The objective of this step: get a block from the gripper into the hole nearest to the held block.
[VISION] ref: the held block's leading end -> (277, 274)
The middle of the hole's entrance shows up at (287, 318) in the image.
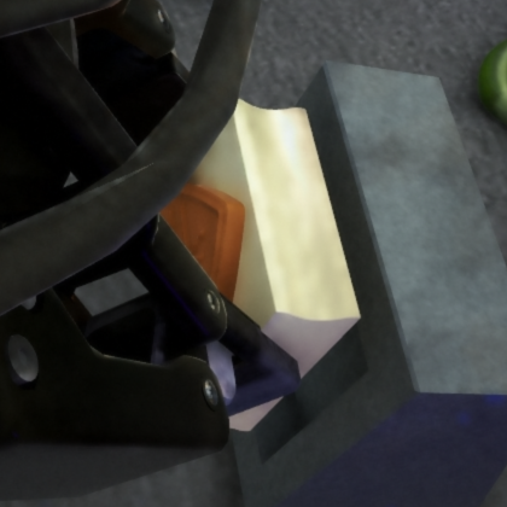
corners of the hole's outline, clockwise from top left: (314, 161), (368, 370), (261, 465), (225, 279)
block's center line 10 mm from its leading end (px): (235, 271)
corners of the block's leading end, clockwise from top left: (306, 107), (362, 318), (250, 432), (214, 242)
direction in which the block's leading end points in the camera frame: [0.94, 0.08, 0.34]
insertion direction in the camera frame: [0.94, 0.06, 0.34]
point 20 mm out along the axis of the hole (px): (208, 314)
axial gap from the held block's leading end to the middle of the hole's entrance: 10.2 mm
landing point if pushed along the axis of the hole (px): (318, 277)
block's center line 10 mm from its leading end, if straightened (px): (235, 271)

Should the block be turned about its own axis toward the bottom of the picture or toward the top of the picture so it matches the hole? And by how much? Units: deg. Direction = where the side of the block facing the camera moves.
1.4° down

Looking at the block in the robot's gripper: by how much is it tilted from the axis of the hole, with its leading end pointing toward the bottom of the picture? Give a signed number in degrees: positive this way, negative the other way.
1.0

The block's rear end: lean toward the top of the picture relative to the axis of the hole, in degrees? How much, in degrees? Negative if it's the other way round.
1.0

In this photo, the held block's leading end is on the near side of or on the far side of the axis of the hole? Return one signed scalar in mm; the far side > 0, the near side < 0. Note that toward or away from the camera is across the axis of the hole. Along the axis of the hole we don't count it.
-13.7

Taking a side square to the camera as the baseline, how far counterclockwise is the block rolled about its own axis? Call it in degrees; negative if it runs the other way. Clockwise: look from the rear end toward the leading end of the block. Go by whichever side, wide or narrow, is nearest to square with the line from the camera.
34.8
